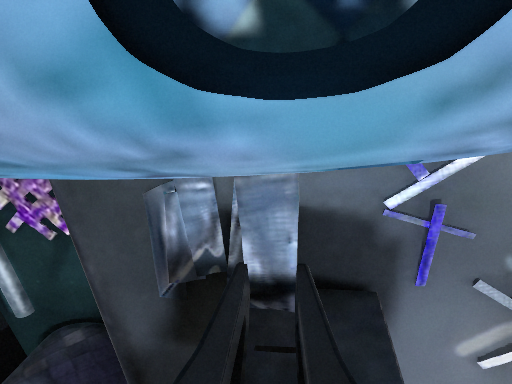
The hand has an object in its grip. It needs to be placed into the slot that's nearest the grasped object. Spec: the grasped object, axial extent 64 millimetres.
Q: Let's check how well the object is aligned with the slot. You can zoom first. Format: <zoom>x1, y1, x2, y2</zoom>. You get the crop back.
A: <zoom>140, 74, 450, 384</zoom>
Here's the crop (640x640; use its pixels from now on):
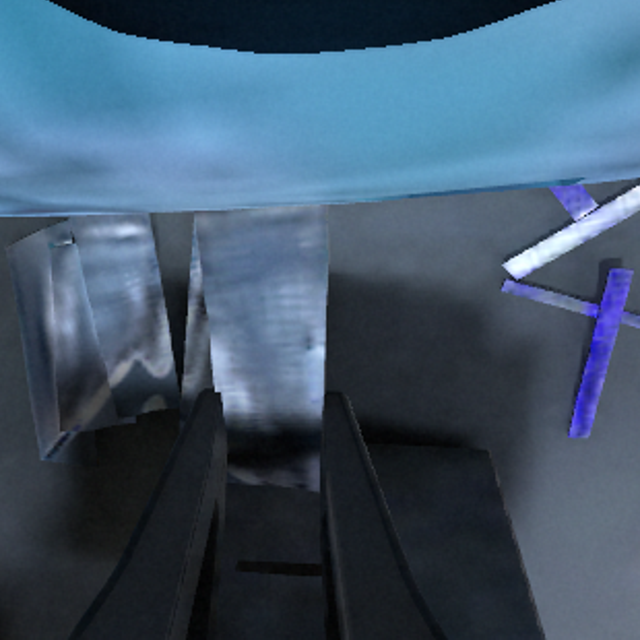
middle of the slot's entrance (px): (284, 568)
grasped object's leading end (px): (273, 487)
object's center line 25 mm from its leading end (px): (269, 400)
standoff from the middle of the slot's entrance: 18 mm
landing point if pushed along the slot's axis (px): (275, 560)

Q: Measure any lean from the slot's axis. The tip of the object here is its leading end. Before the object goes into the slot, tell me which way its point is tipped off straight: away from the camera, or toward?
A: Away

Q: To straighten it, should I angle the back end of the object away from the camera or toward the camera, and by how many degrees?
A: Away from the camera, 16 degrees

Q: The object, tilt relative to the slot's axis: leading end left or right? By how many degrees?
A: 1° right

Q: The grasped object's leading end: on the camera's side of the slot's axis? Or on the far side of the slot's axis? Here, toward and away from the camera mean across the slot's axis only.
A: far side

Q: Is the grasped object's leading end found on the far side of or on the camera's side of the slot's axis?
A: far side
